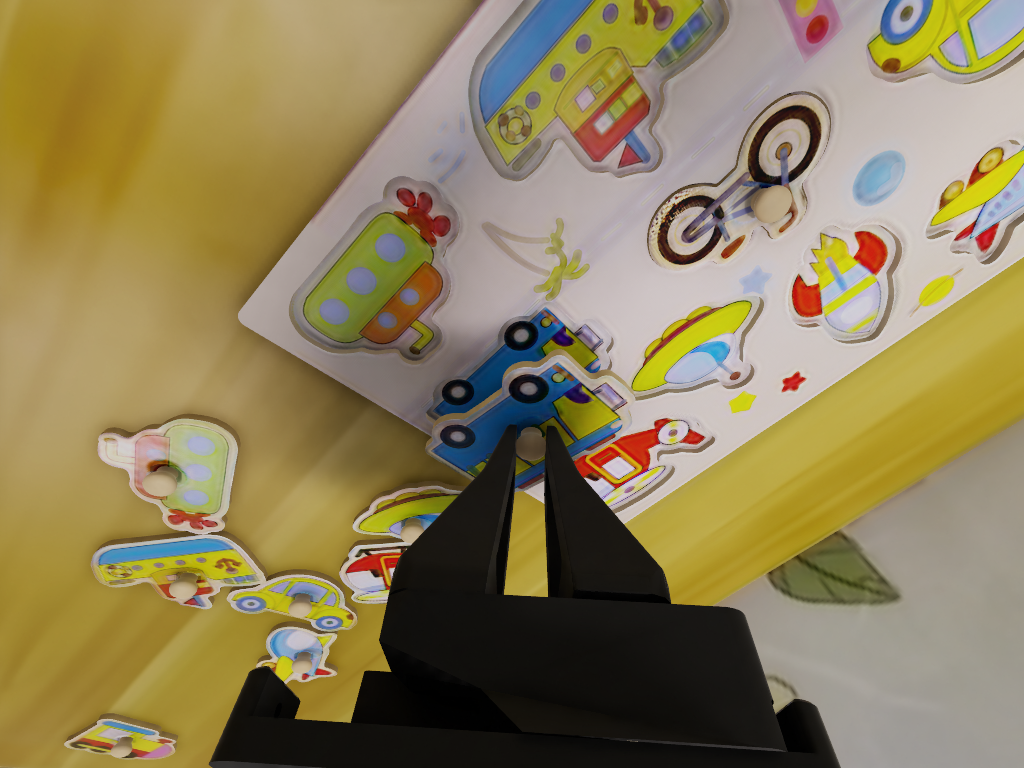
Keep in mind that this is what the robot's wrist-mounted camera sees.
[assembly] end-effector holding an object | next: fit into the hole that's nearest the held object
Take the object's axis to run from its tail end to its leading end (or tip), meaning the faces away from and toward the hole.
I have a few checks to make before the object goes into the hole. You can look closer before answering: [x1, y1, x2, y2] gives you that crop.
[370, 200, 750, 580]
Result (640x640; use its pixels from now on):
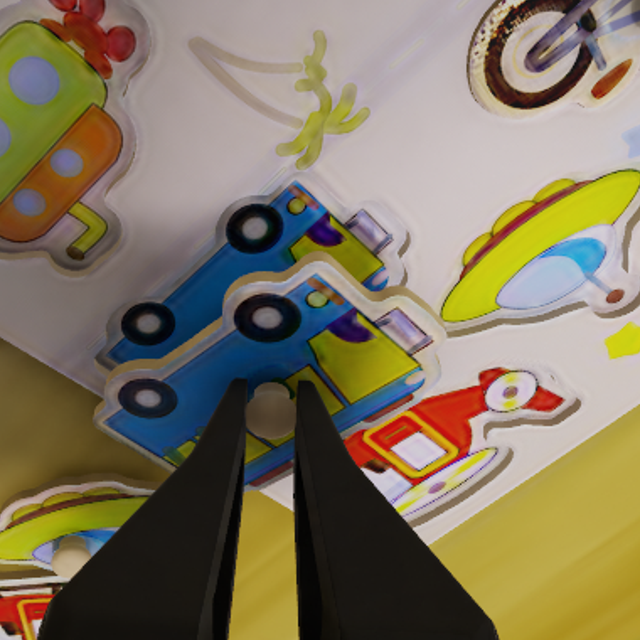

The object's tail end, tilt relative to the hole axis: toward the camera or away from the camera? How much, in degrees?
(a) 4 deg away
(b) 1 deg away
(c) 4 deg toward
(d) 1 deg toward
a
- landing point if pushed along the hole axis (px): (254, 320)
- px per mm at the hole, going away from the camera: 3.2
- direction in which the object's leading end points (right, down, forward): [0.04, -0.65, 0.76]
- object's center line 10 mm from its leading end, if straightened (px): (277, 409)
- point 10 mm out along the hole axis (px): (265, 334)

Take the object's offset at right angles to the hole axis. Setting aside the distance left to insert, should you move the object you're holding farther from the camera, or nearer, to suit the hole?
Nearer

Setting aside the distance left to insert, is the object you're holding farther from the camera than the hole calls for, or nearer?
Farther
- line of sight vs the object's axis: 46 deg
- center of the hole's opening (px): (259, 310)
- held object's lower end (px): (269, 380)
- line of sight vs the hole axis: 36 deg

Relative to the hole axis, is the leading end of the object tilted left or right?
right

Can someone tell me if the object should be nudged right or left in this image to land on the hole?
It should be nudged right.
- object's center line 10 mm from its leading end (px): (269, 413)
